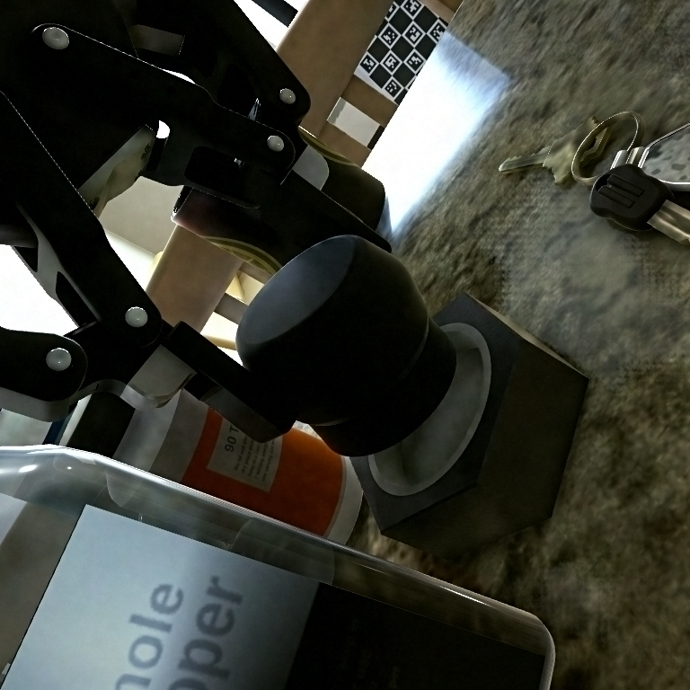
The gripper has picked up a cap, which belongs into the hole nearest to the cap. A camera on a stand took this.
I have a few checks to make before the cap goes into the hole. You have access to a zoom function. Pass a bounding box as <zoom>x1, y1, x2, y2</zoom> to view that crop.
<zoom>220, 220, 630, 630</zoom>
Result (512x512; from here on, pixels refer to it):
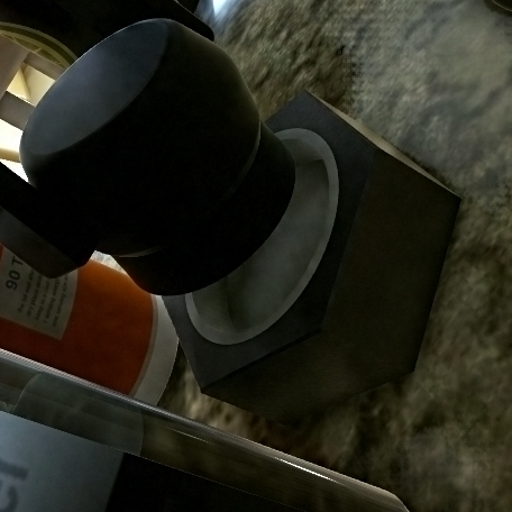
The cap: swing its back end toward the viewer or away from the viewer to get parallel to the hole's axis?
Away
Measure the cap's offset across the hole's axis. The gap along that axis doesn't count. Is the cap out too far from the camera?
Yes
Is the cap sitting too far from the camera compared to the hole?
Yes
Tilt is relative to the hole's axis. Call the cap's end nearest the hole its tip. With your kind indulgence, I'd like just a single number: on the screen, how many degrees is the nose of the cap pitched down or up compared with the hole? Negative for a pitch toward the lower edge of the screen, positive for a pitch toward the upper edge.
-17.1°
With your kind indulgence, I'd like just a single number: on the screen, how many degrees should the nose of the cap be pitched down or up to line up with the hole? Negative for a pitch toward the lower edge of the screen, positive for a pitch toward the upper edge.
+17.1°
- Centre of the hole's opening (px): (254, 231)
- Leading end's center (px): (207, 211)
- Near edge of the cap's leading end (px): (264, 244)
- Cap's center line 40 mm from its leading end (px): (100, 94)
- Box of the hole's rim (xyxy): [191, 139, 328, 331]
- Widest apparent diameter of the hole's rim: 208 px
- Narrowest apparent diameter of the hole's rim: 113 px
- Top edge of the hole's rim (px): (300, 139)
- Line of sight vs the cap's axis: 56.6°
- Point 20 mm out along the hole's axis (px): (186, 197)
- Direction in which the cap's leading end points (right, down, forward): [0.60, 0.65, 0.46]
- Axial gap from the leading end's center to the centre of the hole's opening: 11.8 mm
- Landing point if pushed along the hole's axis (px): (246, 231)
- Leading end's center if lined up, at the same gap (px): (215, 212)
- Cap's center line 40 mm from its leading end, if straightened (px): (61, 137)
